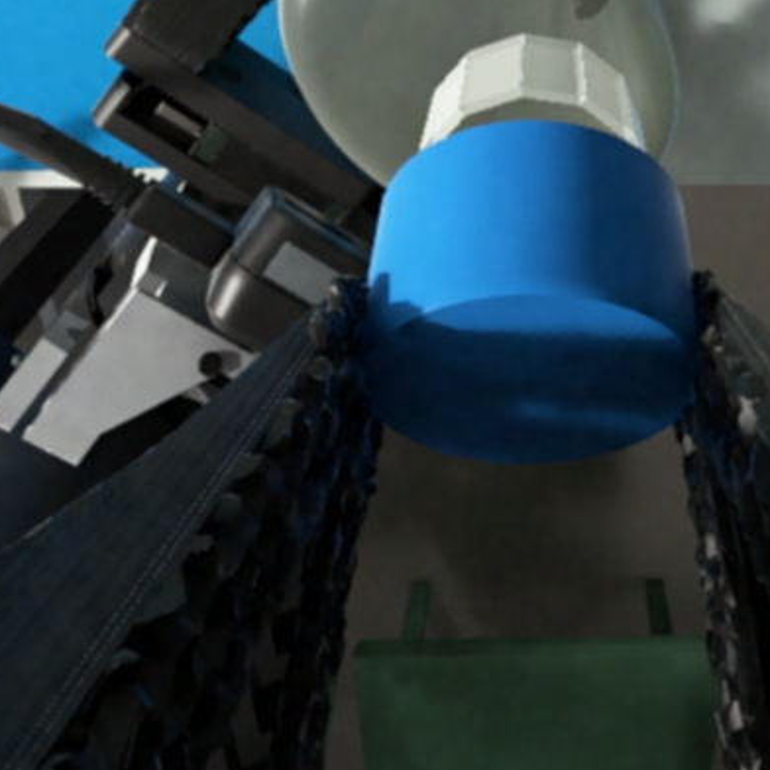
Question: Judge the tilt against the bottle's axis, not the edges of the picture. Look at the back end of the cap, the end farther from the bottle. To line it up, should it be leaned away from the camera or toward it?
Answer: Toward it

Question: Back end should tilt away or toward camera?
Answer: toward

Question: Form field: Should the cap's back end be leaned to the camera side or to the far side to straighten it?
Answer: The back end should be leaned 17° to the camera side.
